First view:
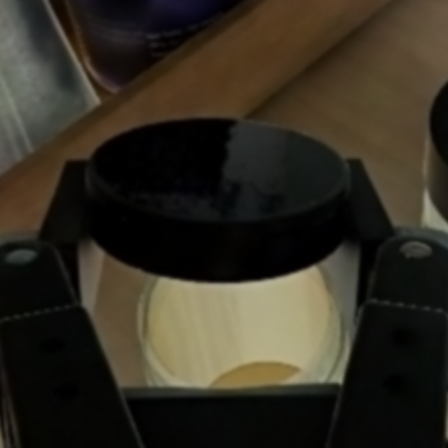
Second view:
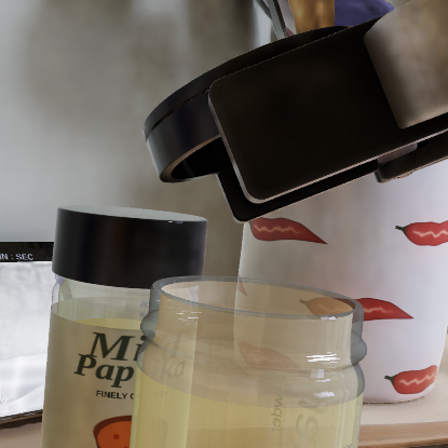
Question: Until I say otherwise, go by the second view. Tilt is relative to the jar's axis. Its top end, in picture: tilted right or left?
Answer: left
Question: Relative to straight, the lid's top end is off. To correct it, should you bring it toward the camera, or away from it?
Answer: toward
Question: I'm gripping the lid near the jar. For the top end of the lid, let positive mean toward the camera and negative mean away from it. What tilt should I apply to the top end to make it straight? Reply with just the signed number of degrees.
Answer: 7
